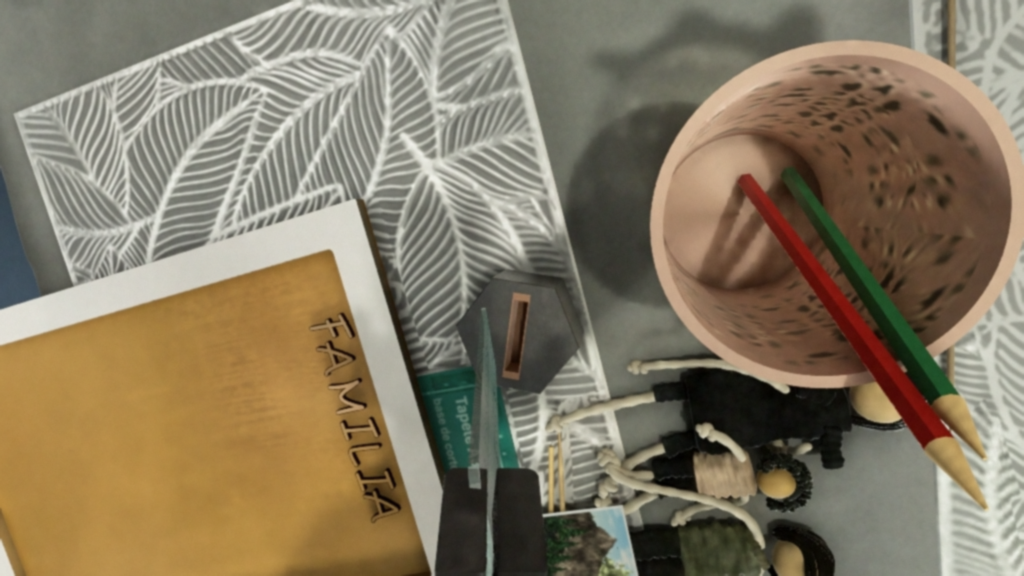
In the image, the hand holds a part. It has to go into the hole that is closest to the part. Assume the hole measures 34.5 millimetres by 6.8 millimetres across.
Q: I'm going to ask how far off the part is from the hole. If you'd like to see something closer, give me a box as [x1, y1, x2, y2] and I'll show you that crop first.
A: [300, 260, 530, 490]
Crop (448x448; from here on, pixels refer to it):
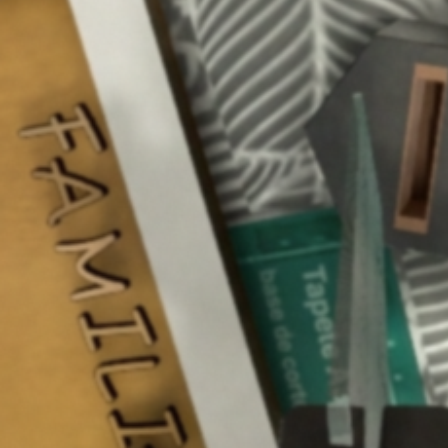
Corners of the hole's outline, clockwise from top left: [416, 77], [444, 81], [425, 220], [398, 215]
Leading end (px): [367, 152]
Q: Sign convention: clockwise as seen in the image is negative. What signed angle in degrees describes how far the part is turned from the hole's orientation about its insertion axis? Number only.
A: 17
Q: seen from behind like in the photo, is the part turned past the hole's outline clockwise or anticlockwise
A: anticlockwise
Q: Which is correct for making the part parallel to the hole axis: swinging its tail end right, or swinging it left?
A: Left
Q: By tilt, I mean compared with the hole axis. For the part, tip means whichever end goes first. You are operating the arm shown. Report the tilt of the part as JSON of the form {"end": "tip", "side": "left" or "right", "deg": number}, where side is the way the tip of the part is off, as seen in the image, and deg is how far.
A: {"end": "tip", "side": "left", "deg": 13}
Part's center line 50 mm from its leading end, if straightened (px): [308, 214]
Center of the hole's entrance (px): [421, 149]
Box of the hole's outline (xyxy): [398, 77, 444, 220]
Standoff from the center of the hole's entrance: 4.7 mm
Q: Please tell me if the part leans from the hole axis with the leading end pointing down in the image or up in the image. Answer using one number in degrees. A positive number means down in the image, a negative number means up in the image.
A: 1
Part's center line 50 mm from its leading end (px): [367, 209]
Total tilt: 13 deg
